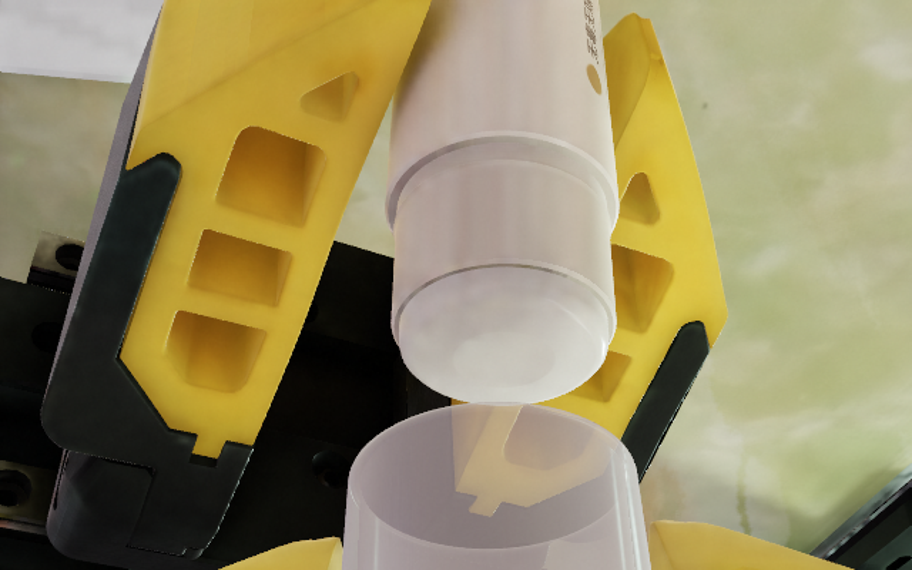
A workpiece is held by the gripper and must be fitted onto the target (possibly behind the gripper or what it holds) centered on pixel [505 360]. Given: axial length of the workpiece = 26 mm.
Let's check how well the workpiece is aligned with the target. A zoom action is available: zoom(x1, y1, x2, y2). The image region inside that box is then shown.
zoom(230, 110, 690, 570)
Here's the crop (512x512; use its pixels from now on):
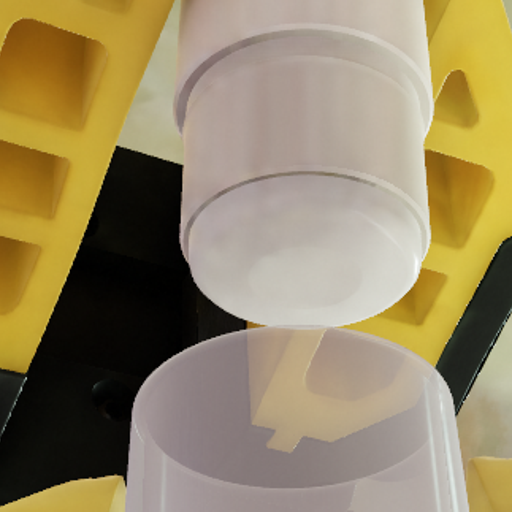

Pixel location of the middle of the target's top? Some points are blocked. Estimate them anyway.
[307, 279]

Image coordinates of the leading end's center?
[292, 415]

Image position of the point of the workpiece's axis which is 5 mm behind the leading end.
[294, 471]

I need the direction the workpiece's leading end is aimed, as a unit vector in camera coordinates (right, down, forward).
[-0.01, -0.75, 0.66]

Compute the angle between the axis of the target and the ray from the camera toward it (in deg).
57°

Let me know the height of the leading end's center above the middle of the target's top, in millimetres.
14.1 mm

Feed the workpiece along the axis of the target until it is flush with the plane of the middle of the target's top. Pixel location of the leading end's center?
[288, 267]

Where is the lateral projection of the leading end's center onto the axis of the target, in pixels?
[313, 425]

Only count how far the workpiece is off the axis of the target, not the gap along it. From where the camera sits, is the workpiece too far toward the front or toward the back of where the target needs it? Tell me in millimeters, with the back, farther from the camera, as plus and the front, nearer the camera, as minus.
-1.9 mm

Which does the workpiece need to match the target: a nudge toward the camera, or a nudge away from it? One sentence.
It needs a nudge away from the camera.

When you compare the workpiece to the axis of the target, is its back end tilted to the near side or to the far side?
near side

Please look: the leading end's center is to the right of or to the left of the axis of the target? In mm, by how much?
left, 1.6 mm

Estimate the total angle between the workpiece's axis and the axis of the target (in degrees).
5°
